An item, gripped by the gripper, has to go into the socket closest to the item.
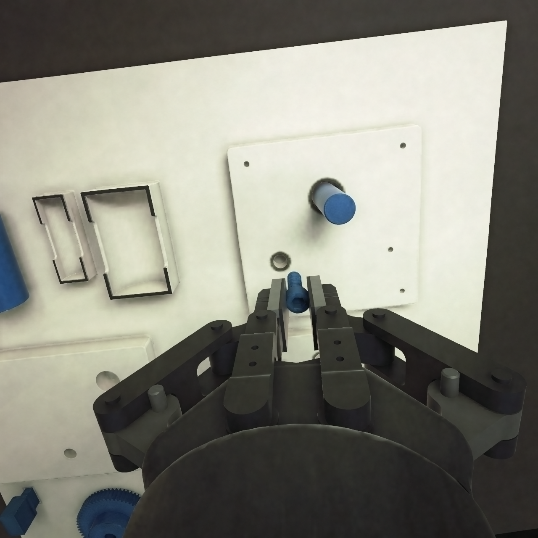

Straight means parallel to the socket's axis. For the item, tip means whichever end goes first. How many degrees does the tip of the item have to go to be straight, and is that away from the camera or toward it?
7°, away from the camera
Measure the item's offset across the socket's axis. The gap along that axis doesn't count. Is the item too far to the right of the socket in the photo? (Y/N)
Y
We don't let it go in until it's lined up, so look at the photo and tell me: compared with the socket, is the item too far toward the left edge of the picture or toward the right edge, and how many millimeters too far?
Toward the right edge, 6 mm
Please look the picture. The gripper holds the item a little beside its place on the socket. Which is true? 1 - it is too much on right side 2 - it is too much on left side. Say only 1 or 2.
1
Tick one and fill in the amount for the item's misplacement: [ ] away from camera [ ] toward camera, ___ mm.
Away from camera, 3 mm
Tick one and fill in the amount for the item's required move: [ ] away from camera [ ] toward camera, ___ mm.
Toward camera, 3 mm
